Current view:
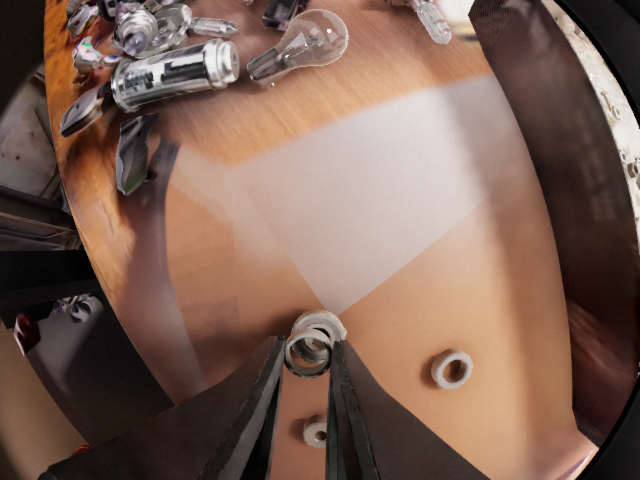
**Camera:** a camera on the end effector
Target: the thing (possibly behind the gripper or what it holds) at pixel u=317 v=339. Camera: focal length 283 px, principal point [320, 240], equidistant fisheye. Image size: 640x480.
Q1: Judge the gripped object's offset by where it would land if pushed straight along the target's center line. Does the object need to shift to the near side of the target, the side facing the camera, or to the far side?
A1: near
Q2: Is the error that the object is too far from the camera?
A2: Yes
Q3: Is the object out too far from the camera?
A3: Yes
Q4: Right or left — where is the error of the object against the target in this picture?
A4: Left
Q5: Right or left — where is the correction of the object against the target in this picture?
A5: Right
